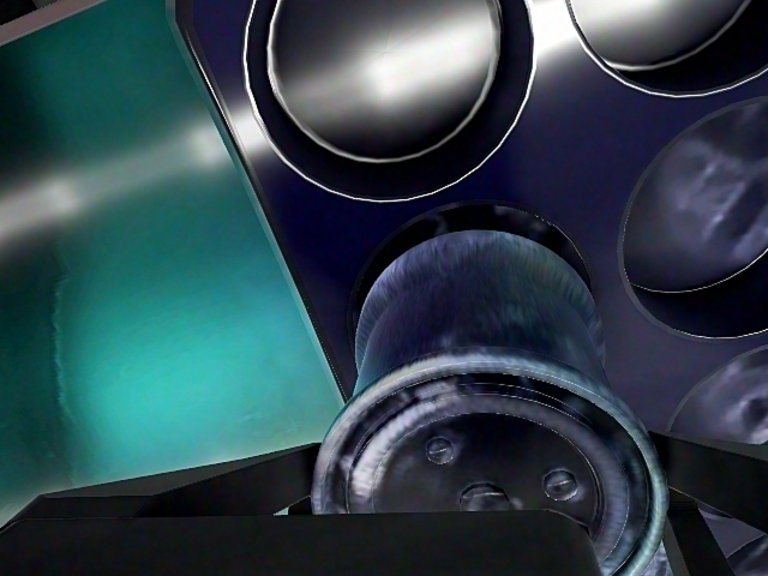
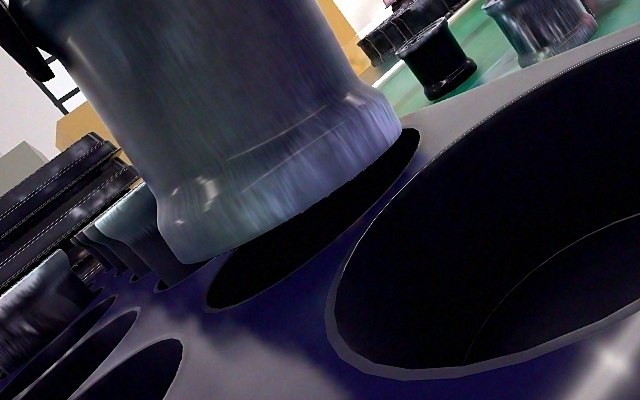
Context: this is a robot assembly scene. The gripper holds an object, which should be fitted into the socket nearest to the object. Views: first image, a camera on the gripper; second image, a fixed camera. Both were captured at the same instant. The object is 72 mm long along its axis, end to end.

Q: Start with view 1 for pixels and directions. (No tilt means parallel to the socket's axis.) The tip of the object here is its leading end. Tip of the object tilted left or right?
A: Right
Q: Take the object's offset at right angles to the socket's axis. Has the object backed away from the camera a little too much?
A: Yes
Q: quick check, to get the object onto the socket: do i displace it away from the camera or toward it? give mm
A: toward the camera, 3.5 mm
